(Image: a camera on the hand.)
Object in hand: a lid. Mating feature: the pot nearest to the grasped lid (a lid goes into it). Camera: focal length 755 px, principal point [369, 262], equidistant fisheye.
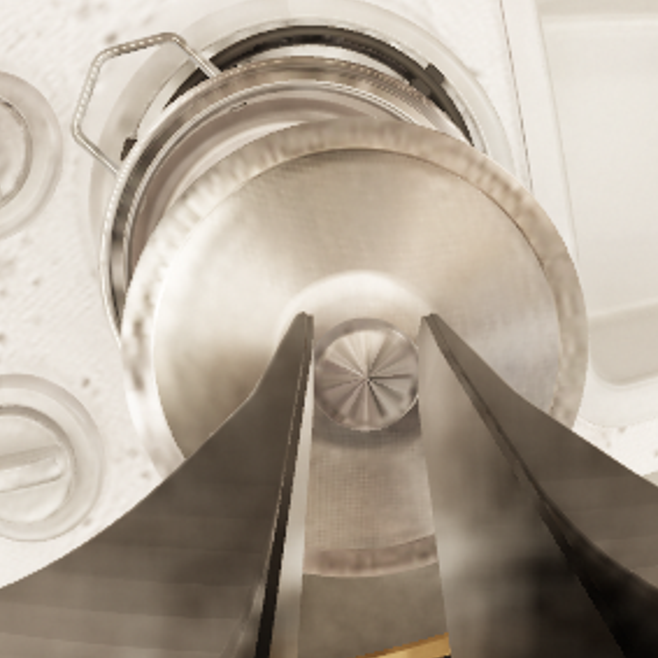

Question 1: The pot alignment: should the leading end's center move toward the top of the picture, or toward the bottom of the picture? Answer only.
Up
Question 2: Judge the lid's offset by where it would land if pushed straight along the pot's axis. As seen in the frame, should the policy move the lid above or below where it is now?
Above
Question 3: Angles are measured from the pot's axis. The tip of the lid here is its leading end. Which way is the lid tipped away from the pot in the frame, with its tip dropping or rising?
rising
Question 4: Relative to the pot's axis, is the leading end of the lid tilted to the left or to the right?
Right
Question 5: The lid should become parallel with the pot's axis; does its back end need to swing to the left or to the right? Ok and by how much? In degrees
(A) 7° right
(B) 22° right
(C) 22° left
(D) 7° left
A
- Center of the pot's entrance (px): [310, 262]
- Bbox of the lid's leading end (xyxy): [122, 116, 587, 575]
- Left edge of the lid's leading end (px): [121, 356]
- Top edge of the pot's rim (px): [311, 63]
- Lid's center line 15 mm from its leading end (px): [365, 375]
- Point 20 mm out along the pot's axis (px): [322, 261]
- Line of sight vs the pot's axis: 8°
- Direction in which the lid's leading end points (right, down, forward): [-0.08, -0.06, 0.99]
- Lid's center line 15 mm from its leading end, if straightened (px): [376, 369]
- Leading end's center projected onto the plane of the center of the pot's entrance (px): [331, 341]
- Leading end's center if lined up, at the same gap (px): [334, 261]
